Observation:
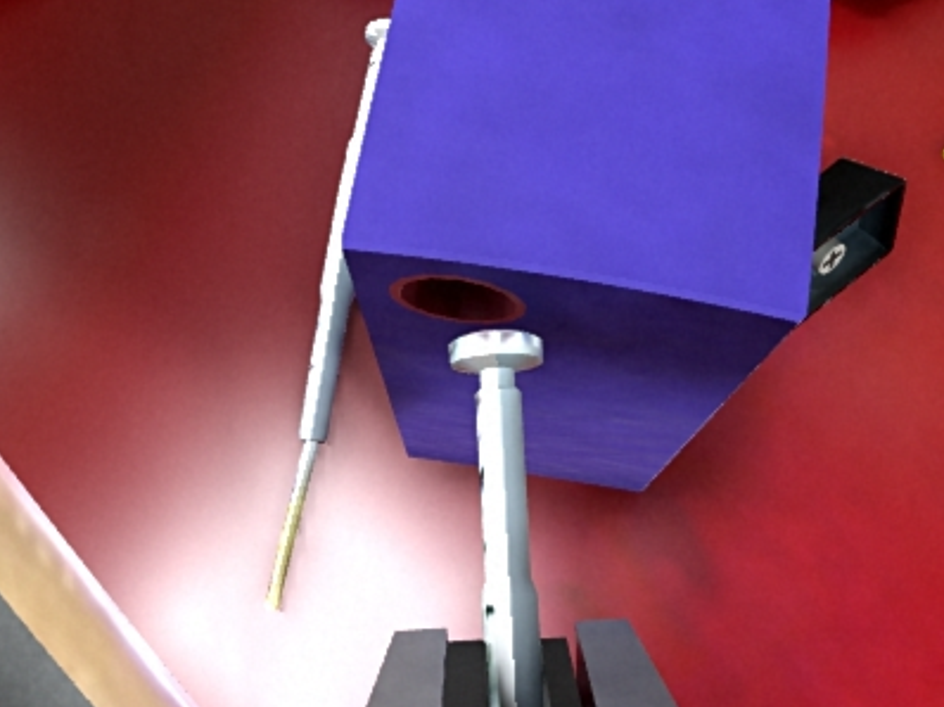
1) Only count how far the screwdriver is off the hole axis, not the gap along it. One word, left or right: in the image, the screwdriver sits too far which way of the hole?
right

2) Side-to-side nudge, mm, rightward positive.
-3.4 mm

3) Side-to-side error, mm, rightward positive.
3.4 mm

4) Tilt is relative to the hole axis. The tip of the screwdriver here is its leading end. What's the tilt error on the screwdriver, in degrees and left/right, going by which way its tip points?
12° left

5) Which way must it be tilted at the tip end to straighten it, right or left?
right

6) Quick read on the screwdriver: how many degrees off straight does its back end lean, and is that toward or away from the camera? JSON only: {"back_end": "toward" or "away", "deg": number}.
{"back_end": "away", "deg": 3}

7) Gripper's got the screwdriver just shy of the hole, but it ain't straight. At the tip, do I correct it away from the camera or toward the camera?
Away
